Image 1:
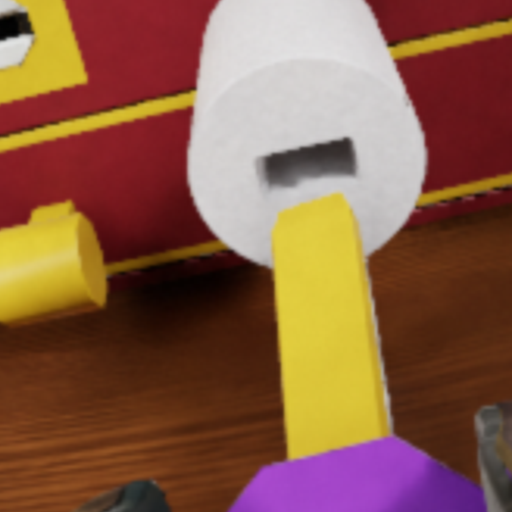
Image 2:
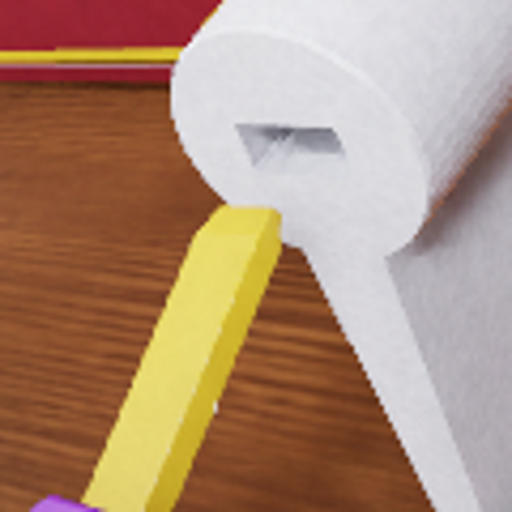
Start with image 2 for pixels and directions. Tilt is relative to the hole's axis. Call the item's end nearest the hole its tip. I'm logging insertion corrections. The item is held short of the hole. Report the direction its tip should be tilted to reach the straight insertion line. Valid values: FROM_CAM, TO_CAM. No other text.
FROM_CAM

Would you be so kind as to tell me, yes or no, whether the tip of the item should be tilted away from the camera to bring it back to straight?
Yes

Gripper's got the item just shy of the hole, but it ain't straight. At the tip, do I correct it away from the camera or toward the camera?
Away

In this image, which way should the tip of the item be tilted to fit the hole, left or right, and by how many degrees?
Right, 15.1 degrees
